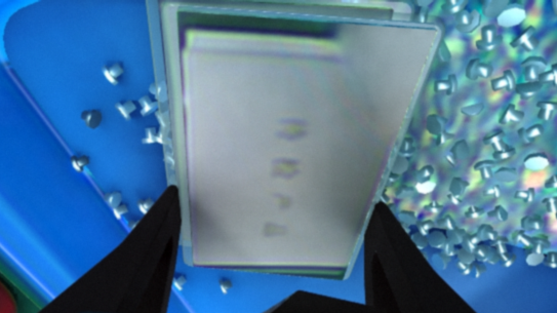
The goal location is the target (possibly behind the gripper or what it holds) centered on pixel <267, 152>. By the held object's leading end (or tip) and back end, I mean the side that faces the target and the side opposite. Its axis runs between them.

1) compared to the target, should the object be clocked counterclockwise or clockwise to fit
counterclockwise
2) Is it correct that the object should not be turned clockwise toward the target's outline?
Yes
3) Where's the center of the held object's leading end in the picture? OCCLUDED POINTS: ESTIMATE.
[279, 173]
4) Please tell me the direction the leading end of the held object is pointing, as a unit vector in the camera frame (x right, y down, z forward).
[0.09, -0.74, 0.67]
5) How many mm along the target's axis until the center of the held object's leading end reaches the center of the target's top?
8 mm
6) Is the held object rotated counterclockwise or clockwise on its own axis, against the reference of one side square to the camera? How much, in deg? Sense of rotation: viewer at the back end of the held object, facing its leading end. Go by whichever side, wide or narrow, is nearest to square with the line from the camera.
clockwise, 4°
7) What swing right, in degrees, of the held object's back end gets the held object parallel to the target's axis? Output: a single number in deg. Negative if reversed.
-1
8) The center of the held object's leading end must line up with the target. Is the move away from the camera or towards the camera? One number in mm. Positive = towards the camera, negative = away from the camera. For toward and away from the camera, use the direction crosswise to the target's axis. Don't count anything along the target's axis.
0
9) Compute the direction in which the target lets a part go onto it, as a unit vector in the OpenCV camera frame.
[0.11, -0.67, 0.73]
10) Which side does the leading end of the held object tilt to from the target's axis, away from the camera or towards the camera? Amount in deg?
towards, 6°
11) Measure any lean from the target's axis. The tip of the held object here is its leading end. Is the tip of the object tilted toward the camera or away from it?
toward
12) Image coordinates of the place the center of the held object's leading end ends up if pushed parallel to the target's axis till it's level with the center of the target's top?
[280, 154]
